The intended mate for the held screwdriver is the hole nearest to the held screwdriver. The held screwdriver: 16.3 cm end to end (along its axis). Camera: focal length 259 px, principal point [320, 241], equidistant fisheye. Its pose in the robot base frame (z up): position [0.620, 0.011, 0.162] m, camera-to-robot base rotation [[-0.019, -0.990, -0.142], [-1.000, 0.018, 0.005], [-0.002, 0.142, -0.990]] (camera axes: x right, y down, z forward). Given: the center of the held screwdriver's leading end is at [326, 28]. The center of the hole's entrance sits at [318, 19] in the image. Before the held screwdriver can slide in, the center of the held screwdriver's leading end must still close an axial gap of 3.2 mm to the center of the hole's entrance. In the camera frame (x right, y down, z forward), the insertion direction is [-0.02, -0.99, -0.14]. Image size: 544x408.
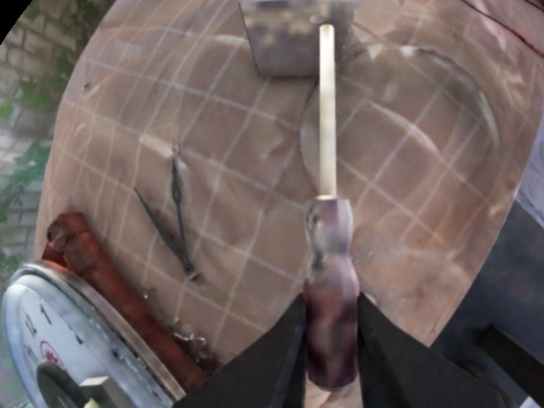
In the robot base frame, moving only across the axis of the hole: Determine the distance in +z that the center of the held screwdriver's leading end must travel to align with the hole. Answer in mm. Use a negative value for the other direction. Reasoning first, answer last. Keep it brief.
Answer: Move right ≈ -3.8 mm, along [0.00, -1.00, 0.02]
Move away from the camera ≈ -3.6 mm, along [0.00, -0.02, -1.00]
z: -3.8 × 0.02 + -3.6 × -1.0 = 3.5 mm
Answer: +3.5

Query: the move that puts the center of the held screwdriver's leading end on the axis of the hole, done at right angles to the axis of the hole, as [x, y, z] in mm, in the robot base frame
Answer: [0.0, 3.9, 3.5]

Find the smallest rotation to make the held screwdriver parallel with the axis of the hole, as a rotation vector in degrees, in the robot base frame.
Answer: [0, -2, -1]

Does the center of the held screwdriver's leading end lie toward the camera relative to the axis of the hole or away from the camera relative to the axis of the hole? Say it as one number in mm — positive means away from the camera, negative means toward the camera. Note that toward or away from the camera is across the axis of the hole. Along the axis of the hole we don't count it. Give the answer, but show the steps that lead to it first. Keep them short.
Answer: Leading end at [326, 28], hole at [318, 19]
Gap along the axis ≈ 3.2 mm
Pushed straight in, it lands at [326, 23]
Its miss has a component of 4.6 px away from the camera
Scale that way ≈ 1.26 px/mm
Offset = 4.6 / 1.26 = 3.7 mm
Answer: +3.7

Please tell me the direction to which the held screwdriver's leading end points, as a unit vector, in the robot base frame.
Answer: [1.00, 0.02, -0.03]

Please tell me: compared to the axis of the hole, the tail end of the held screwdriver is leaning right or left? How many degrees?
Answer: 1 deg right

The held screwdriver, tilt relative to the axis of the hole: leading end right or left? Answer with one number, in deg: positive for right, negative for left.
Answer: -1
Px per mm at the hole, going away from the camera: 1.3
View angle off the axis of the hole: 49 deg
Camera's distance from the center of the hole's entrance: 13.2 cm
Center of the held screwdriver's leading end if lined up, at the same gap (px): [318, 23]
